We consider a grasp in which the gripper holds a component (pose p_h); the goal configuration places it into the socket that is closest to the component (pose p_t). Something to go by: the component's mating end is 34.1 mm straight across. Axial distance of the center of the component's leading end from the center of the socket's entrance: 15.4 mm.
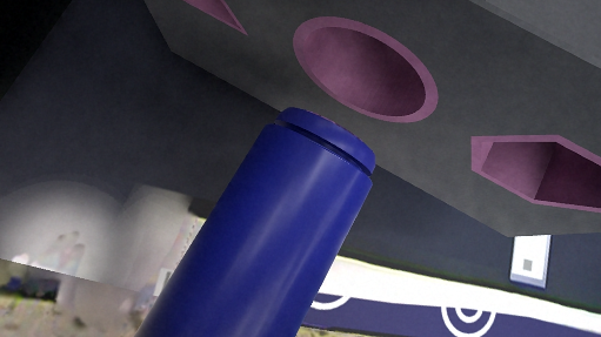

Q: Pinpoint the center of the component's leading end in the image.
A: (331,131)
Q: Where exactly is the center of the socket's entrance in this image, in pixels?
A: (361,76)
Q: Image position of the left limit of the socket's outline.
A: (303,44)
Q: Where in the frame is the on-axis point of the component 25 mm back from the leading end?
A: (285,213)
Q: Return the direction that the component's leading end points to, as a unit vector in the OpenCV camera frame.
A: [0.49, -0.87, 0.08]
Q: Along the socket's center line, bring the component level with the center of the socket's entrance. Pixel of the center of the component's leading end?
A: (357,86)
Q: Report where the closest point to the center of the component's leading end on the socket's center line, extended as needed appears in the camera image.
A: (333,124)
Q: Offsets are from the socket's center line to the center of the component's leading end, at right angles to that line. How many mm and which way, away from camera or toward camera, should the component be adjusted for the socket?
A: 5.3 mm toward the camera.
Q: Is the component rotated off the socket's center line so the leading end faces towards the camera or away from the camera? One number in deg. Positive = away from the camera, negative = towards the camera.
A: -8
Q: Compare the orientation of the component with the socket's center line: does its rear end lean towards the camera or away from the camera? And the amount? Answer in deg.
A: 8° away
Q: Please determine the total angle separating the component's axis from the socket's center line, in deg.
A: 8
